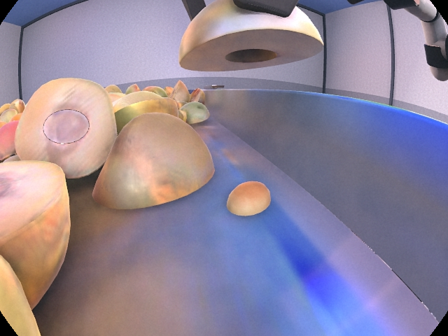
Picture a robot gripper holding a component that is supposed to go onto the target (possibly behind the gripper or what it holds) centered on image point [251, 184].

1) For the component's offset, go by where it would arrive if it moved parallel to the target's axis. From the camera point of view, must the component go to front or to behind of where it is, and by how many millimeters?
To front, 5.0 mm

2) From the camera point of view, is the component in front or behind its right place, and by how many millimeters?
Behind, 5.0 mm

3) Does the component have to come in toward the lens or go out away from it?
in

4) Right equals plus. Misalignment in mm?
-1.9 mm

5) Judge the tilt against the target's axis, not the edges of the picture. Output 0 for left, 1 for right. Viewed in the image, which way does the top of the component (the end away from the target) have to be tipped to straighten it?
1

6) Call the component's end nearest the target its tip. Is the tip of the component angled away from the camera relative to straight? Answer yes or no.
no

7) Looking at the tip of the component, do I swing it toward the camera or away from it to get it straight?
Away

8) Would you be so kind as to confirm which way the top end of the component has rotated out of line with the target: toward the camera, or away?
Away
